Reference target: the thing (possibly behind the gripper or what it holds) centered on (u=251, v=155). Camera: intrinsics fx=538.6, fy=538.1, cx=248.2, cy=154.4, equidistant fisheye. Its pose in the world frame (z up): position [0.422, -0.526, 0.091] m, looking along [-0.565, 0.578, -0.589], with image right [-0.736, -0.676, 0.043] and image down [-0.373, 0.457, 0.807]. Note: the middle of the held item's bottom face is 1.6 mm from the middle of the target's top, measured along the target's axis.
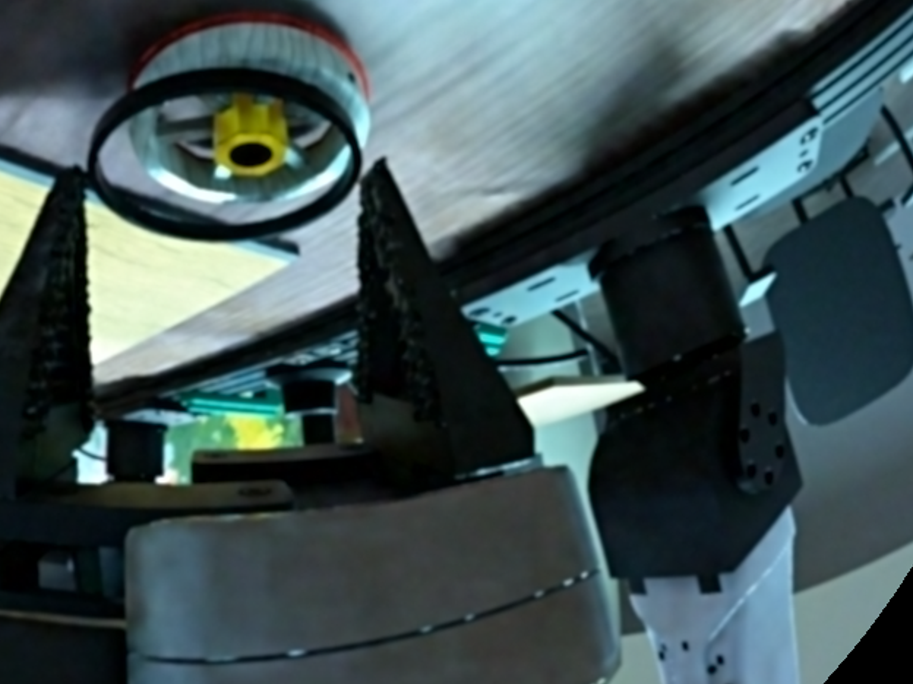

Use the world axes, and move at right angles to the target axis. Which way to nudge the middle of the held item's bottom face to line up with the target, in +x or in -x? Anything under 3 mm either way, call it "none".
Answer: -x

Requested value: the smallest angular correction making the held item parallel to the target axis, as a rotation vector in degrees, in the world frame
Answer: [0, 0, 0]

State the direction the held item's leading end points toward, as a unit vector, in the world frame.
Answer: [0.01, 0.01, -1.00]

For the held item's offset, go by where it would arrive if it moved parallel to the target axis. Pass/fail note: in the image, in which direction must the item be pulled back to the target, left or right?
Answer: Right

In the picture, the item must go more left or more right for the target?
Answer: More right

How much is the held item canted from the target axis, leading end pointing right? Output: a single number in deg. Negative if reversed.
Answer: -0.5

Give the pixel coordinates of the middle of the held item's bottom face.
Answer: (224, 162)

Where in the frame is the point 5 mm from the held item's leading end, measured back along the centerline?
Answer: (225, 178)

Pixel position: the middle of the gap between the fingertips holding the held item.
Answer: (225, 172)

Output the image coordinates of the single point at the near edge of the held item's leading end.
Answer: (217, 65)

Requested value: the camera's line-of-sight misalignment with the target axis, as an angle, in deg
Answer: 54.0°

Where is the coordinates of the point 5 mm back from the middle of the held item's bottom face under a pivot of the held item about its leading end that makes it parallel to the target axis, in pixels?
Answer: (224, 178)

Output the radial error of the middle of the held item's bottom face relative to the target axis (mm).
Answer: 7.3 mm
